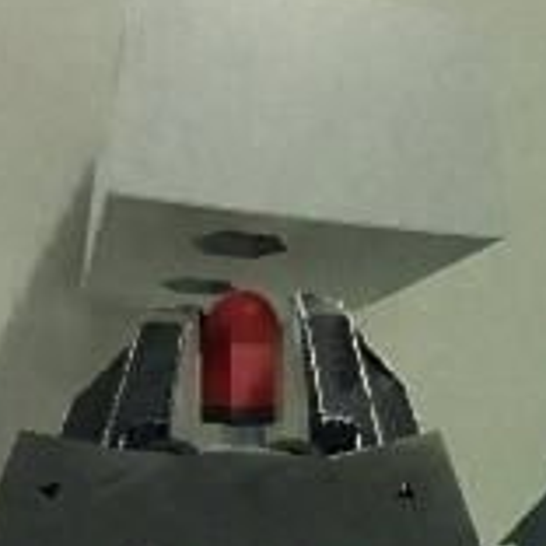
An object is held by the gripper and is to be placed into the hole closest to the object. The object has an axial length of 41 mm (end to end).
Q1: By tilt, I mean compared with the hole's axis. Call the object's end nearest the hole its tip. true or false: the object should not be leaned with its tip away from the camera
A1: false

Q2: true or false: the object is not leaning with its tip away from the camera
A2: true

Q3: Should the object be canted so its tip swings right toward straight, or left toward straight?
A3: Right
